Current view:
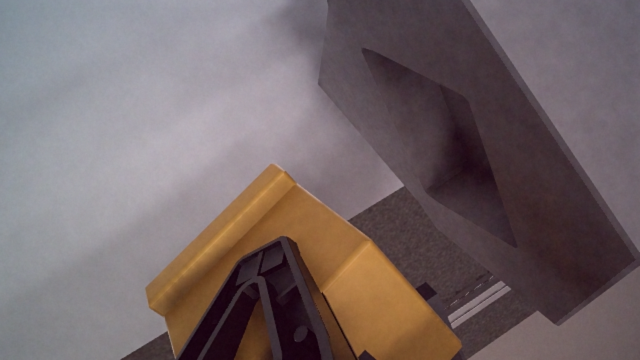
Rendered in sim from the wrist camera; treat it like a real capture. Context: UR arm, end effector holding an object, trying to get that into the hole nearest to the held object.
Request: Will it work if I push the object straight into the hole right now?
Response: No. Tilt the object's rear end 12 degrees toward the top of the picture, pivoting on its leading end. Shift the object 11.8 mm toward the top of the picture and 1.2 mm to the far side. Then guide it straight in.
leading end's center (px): (369, 253)
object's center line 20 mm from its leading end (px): (313, 312)
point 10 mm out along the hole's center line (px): (406, 171)
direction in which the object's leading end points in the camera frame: [0.70, -0.71, 0.12]
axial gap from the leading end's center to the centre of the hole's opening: 30.6 mm
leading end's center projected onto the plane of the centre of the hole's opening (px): (466, 186)
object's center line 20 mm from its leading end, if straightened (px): (302, 299)
